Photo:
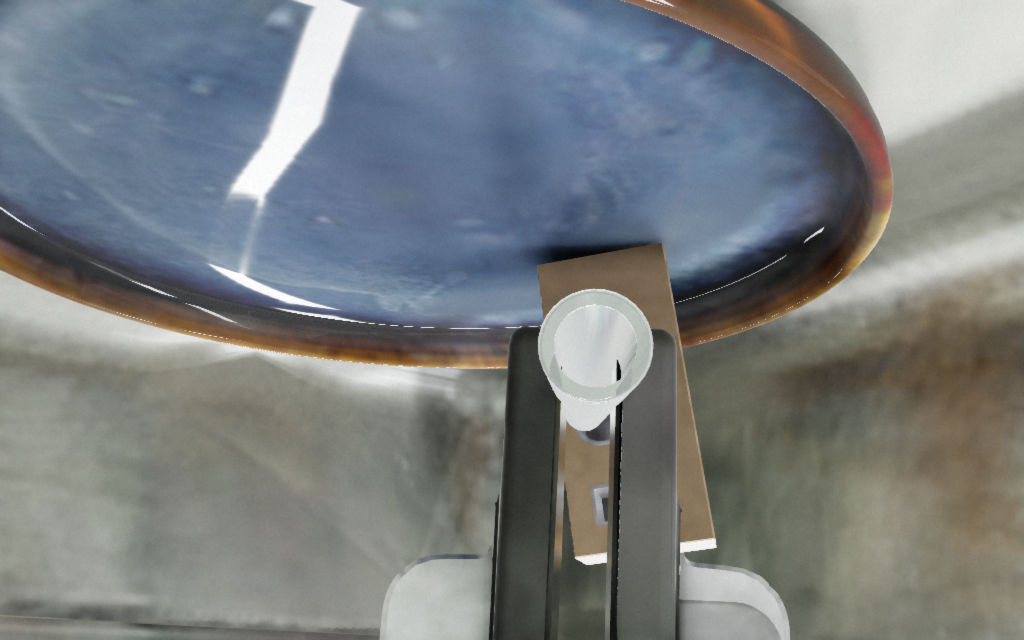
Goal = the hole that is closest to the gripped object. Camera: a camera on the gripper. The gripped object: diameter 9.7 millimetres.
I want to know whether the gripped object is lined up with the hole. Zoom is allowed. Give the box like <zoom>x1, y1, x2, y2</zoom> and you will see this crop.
<zoom>520, 340, 650, 470</zoom>
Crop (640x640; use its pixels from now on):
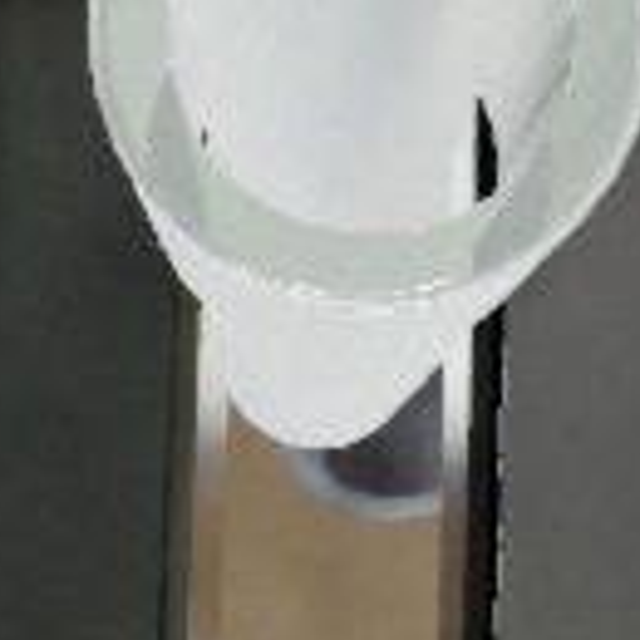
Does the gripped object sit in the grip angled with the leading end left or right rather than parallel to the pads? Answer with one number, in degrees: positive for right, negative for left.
0
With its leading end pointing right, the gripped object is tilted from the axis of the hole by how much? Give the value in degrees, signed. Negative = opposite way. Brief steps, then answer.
Leading end at [317, 349]
50 mm back along its center line: [324, 305]
If it were straight, that would be at [152, 76]
The difference has a component of 163.3 px right
At about 24.99 px/mm, that's 163.3 / 24.99 = 6.5 mm
Its back end leans asin(6.5 / 50) = 7° that way, so its leading end points left
Final answer: -7
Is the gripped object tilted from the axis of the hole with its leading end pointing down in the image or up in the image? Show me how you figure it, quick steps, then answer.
Leading end at [317, 349]
50 mm back along its center line: [324, 305]
If it were straight, that would be at [152, 76]
The difference has a component of 228.9 px down in the image
At about 24.42 px/mm, that's 228.9 / 24.42 = 9.4 mm
Its back end leans asin(9.4 / 50) = 11° that way, so its leading end points up in the image
Final answer: up
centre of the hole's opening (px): [394, 386]
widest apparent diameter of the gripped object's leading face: 199 px
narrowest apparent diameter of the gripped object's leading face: 196 px
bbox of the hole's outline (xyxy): [282, 275, 508, 498]
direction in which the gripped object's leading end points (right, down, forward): [0.07, 0.12, 0.99]
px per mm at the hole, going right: 19.6
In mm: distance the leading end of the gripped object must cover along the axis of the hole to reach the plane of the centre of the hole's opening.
Hard to tell when looking along the axis: about 0 to 25 mm. A side view would settle it.
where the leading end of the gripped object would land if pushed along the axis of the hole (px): [338, 384]
